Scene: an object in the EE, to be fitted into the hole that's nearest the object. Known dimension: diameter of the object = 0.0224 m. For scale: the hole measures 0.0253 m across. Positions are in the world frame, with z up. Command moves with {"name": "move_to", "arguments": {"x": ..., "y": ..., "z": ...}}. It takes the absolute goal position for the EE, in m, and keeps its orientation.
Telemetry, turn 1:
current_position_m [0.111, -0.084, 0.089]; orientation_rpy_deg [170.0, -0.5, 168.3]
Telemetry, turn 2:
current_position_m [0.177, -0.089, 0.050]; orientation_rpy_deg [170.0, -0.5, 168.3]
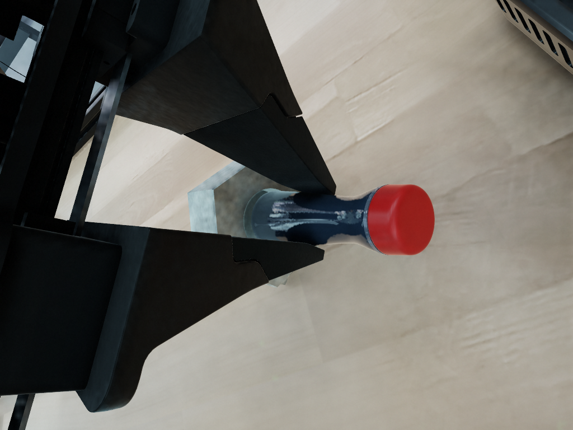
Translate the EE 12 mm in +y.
{"name": "move_to", "arguments": {"x": 0.177, "y": -0.077, "z": 0.050}}
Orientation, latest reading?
[170.0, -0.5, 168.3]
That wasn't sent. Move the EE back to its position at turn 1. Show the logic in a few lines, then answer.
Now at [0.177, -0.089, 0.050]
Move by [-0.066, 0.005, 0.039]
x: 0.177 - 0.066 = 0.111
y: -0.089 + 0.005 = -0.084
z: 0.050 + 0.039 = 0.089
Answer: {"name": "move_to", "arguments": {"x": 0.111, "y": -0.084, "z": 0.089}}
